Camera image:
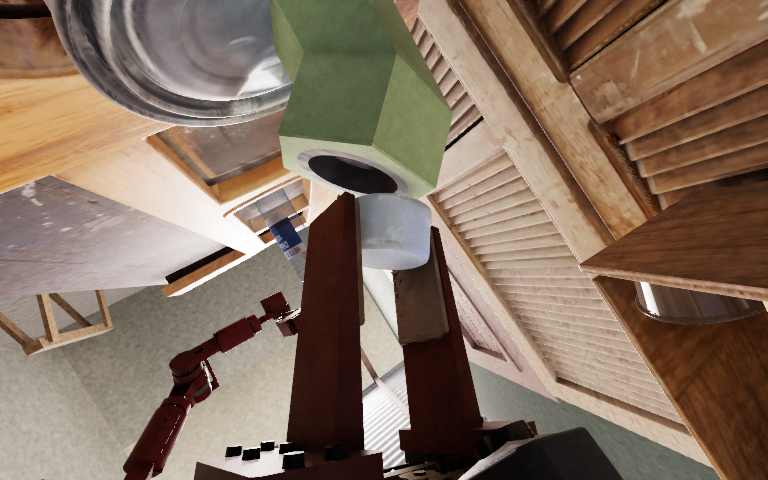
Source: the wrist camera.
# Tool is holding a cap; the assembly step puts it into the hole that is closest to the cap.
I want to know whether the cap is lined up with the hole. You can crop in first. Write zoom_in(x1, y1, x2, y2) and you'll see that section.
zoom_in(280, 60, 600, 380)
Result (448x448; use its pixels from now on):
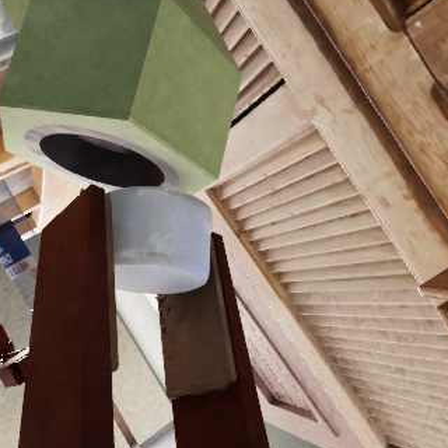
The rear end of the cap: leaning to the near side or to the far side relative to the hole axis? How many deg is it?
near side, 11 degrees
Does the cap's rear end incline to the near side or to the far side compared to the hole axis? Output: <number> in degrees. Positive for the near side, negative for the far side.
11
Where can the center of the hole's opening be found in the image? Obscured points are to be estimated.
(102, 164)
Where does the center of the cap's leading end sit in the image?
(151, 215)
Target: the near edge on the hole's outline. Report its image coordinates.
(103, 139)
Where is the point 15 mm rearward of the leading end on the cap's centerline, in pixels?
(147, 270)
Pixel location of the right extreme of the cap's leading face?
(209, 222)
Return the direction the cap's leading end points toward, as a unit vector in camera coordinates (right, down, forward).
[0.06, -0.94, 0.33]
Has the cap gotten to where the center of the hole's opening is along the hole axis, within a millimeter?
no
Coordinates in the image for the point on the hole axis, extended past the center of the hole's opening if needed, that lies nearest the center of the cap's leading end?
(93, 198)
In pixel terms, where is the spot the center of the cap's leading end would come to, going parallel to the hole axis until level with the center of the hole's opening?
(159, 181)
